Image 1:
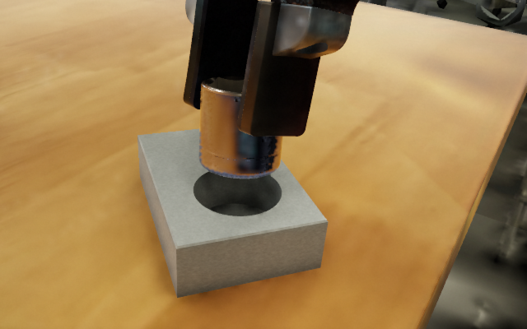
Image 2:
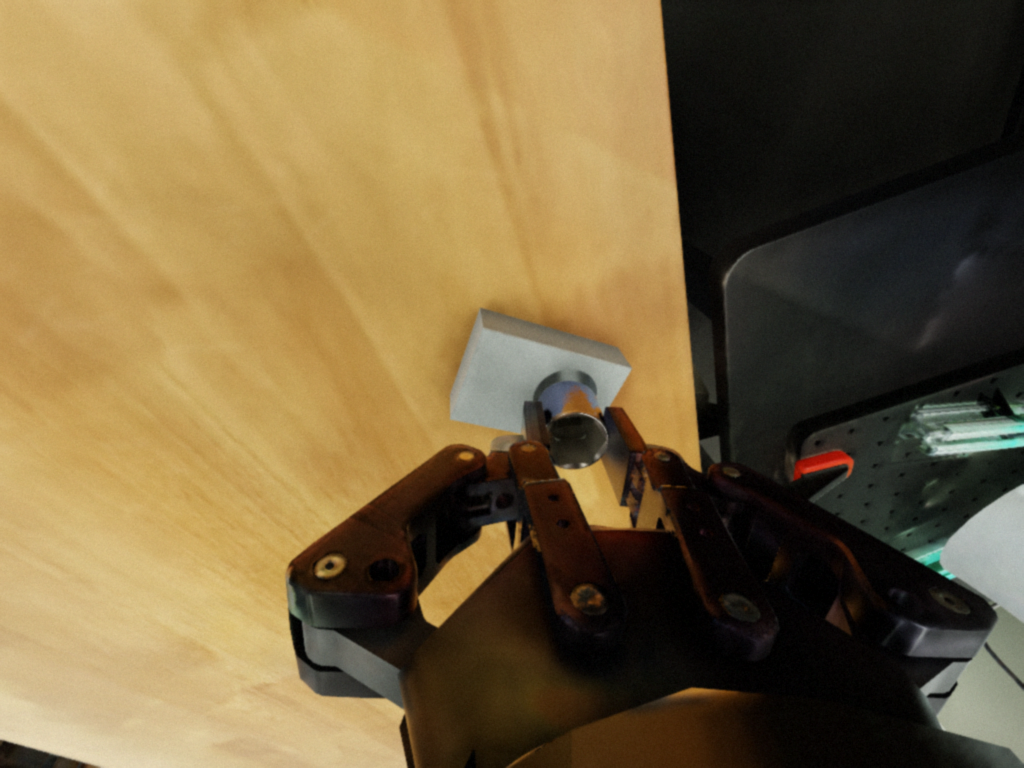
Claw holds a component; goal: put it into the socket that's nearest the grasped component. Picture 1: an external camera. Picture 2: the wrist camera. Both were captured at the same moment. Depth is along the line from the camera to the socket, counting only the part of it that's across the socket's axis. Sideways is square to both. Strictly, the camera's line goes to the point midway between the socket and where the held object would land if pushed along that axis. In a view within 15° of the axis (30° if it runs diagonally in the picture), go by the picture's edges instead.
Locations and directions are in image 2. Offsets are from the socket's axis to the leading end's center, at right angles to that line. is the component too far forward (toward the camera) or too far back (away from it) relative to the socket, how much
too far forward, 1.7 mm
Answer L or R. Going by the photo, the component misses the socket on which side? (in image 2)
L
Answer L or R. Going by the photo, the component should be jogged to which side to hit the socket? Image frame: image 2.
R
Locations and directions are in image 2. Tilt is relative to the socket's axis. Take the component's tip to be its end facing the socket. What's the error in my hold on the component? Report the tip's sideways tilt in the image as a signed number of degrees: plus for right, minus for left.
4.9°
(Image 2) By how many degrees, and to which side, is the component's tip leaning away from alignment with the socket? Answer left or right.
4.9 degrees, right
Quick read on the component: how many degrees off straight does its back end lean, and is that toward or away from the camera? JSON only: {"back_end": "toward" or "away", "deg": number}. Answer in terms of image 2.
{"back_end": "toward", "deg": 9.6}
